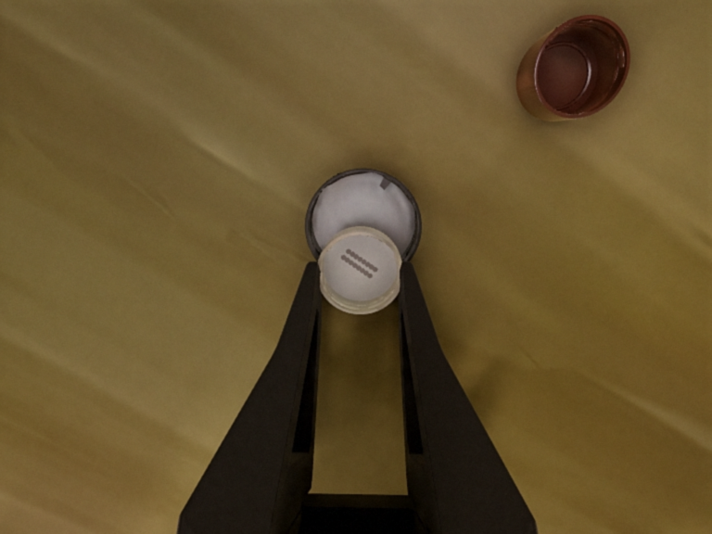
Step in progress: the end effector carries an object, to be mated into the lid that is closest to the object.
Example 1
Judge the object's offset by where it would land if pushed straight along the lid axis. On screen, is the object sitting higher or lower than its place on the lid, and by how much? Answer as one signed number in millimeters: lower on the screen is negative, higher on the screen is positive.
-13.3 mm
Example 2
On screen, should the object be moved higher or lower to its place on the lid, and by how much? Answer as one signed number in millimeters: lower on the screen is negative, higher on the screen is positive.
+13.3 mm
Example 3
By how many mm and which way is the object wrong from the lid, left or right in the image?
0.8 mm left
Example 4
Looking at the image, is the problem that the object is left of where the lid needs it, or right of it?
It's left of it.
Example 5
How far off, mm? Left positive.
0.8 mm
